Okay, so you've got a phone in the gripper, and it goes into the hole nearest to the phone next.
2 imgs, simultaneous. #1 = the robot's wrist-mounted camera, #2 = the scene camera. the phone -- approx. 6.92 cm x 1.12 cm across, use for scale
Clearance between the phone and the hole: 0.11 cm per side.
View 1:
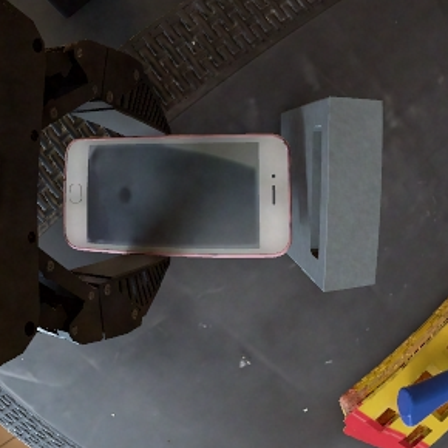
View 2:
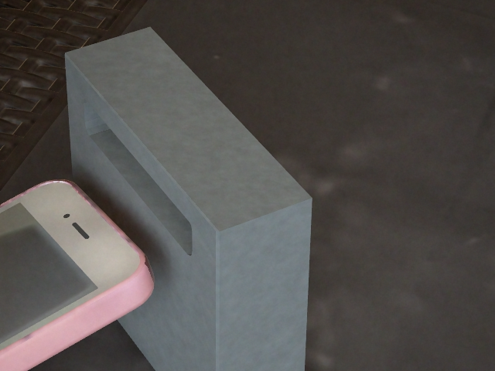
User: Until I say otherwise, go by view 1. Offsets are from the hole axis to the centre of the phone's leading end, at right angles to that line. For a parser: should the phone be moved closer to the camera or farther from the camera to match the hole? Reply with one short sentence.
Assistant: It should be moved closer to the camera.
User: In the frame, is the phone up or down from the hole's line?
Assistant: It's down from the line in the frame.
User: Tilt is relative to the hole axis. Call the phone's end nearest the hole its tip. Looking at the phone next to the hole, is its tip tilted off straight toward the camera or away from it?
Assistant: Its tip is tilted off toward the camera.
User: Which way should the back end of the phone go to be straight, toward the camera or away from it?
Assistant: Toward the camera, by 12.0°.
